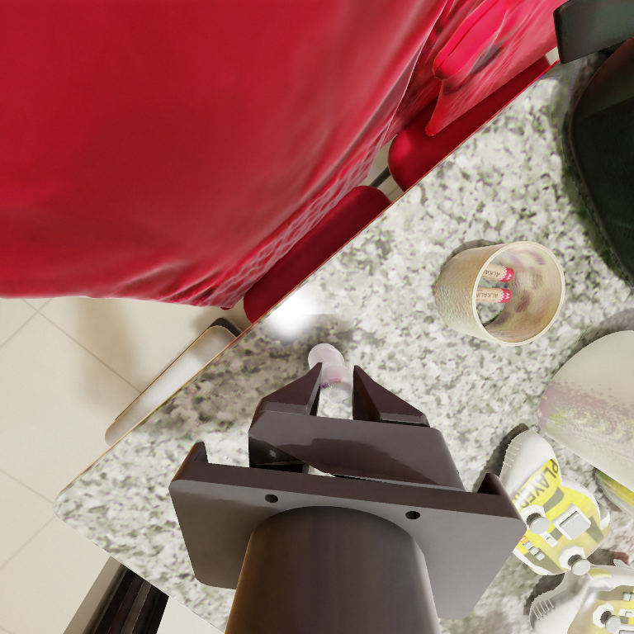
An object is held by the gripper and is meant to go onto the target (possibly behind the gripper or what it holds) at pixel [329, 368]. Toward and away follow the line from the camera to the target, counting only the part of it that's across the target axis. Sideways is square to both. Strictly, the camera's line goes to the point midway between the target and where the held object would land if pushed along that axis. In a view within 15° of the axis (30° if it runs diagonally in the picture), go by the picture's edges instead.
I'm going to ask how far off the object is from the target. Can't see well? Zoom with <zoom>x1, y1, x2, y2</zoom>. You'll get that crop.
<zoom>280, 320, 380, 420</zoom>
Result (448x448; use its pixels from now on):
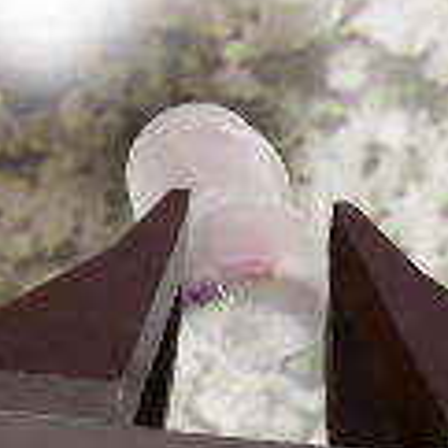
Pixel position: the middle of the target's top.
(222,217)
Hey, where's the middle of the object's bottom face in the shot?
(256,247)
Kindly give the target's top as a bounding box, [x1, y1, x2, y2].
[176, 172, 269, 262]
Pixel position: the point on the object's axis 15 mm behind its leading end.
(253,327)
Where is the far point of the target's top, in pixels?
(245,256)
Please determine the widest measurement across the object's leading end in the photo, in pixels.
147
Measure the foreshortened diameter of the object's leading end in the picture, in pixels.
98
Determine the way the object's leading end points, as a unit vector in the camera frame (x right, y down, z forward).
[0.08, -0.60, 0.80]
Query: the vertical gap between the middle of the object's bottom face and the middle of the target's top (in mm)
28
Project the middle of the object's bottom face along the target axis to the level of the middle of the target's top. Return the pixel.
(221,190)
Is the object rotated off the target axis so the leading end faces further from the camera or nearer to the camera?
nearer
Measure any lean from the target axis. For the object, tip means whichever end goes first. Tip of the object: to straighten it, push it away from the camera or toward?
Away
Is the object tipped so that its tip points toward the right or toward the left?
Its tip points toward the right.
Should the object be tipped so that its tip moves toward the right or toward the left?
Its tip should move toward the left.
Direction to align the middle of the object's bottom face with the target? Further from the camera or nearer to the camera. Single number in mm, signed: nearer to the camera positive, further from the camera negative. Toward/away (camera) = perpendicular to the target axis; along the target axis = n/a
-5
